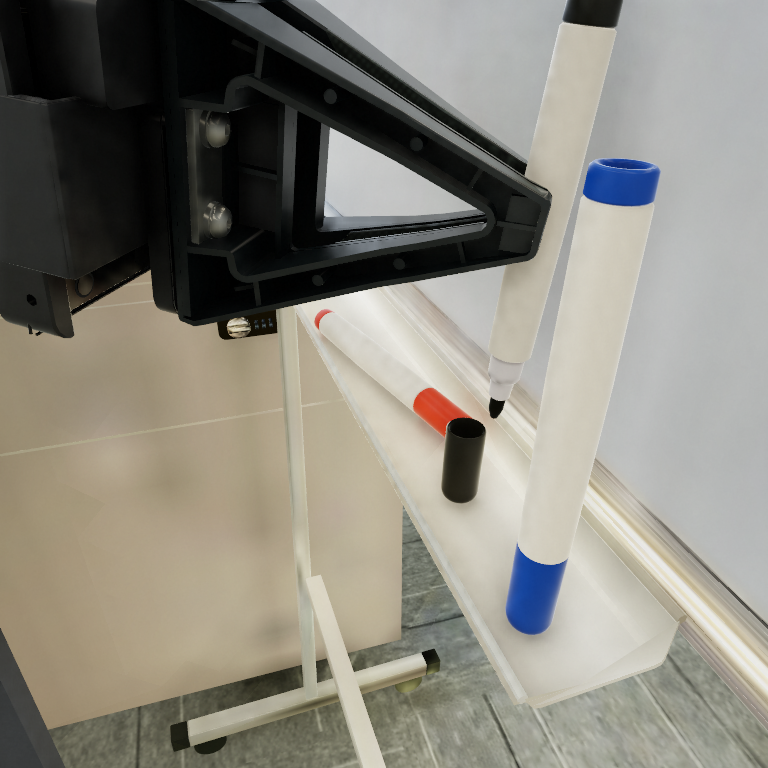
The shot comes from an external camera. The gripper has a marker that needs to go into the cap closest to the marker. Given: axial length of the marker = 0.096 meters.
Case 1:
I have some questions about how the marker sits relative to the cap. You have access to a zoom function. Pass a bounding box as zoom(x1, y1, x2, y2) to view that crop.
zoom(420, 310, 600, 490)
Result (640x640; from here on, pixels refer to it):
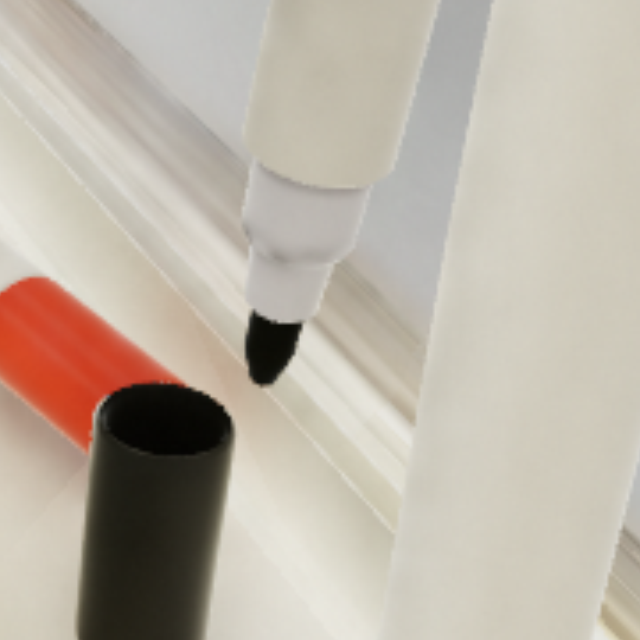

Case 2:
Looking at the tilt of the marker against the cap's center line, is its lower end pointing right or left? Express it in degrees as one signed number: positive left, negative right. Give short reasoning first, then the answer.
Lower end at [261, 383]
20 mm back along its center line: [317, 152]
If it were straight, that would be at [287, 146]
The difference has a component of 29.4 px right
At about 14.5 px/mm, that's 29.4 / 14.5 = 2.0 mm
Its top leans asin(2.0 / 20) = 6° that way, so its lower end points left
=> 6

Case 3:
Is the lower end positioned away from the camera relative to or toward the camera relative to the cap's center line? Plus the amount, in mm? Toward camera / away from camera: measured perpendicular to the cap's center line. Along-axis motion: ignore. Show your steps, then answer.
Lower end at [261, 383], cap at [165, 419]
Gap along the axis ≈ 2.6 mm
Pushed straight in, it lands at [257, 412]
Its miss has a component of 17.7 px away from the camera
Scale that way ≈ 7.47 px/mm
Offset = 17.7 / 7.47 = 2.4 mm
=> Away, 2.4 mm

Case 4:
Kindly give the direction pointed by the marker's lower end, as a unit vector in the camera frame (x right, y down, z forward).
[-0.10, 0.84, 0.54]

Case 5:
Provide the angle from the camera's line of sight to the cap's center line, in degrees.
56 degrees
